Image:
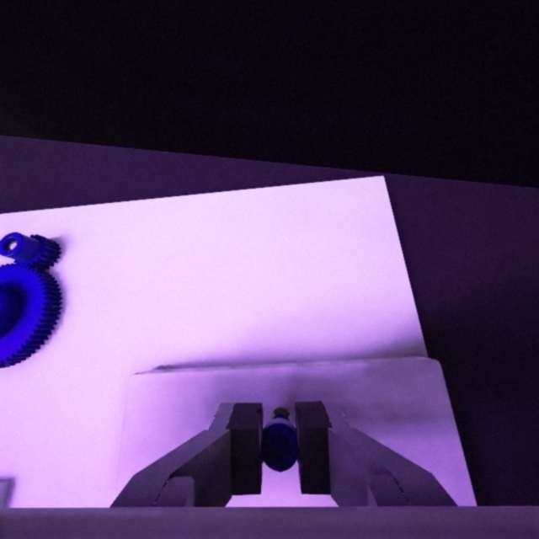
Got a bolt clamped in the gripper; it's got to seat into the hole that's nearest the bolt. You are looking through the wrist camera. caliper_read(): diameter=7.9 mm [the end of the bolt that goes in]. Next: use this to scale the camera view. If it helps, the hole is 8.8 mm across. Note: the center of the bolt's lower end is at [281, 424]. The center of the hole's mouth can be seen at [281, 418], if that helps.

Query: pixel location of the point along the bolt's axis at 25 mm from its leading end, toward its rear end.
[279, 443]
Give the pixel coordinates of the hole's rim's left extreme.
[271, 416]
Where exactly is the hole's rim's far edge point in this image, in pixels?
[280, 429]
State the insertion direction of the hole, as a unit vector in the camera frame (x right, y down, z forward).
[0.08, 0.29, 0.95]
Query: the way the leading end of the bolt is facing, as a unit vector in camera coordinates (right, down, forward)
[0.07, 0.39, 0.92]
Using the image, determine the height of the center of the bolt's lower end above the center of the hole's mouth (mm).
6 mm
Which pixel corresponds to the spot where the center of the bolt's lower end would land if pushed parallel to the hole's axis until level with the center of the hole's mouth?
[281, 419]
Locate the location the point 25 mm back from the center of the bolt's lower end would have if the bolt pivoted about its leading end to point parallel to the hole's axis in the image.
[278, 453]
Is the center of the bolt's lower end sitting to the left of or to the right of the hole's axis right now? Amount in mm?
0 mm
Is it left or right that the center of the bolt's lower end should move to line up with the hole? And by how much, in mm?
0 mm
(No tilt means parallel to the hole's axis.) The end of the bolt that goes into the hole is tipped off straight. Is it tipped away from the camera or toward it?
away
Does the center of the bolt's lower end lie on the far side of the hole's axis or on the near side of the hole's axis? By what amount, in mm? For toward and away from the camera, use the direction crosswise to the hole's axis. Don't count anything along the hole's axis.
0 mm
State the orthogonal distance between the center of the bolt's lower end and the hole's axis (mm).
0 mm
